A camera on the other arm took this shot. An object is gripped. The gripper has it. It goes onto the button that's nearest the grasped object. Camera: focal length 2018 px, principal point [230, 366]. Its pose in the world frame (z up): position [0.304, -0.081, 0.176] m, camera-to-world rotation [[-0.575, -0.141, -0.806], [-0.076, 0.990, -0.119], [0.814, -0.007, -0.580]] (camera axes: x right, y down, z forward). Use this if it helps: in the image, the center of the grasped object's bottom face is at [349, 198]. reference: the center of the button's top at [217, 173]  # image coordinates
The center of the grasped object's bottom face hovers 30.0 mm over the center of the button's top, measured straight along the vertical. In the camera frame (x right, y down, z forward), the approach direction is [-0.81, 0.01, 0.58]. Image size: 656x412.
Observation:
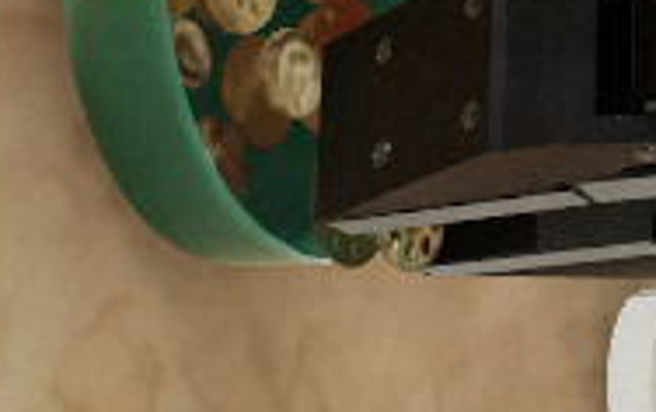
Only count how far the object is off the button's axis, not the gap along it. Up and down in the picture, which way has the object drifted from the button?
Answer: Down
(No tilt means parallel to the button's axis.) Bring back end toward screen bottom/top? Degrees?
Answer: Toward screen top, 4°
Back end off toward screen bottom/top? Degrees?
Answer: Toward screen bottom, 4°
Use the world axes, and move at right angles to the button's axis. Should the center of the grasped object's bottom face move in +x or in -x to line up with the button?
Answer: -x
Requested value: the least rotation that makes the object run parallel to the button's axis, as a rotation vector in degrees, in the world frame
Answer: [4, 0, 0]
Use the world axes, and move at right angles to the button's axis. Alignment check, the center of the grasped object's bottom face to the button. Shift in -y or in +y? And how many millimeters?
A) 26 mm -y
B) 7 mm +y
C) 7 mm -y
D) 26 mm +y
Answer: C
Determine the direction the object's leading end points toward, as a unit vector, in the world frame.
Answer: [0.00, -0.07, -1.00]
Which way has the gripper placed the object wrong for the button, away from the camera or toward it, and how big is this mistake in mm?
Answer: Toward the camera, 9 mm.
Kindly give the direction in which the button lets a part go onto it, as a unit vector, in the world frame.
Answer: [0.00, 0.00, -1.00]
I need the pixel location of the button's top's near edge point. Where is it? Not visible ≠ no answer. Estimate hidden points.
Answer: [183, 175]
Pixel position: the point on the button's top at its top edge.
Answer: [213, 115]
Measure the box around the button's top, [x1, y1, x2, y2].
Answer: [183, 116, 249, 229]
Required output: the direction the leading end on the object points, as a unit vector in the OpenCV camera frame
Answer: [-0.80, -0.07, 0.59]
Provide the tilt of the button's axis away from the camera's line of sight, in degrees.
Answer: 54°
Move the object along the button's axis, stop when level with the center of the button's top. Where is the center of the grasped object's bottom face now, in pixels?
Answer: [184, 209]
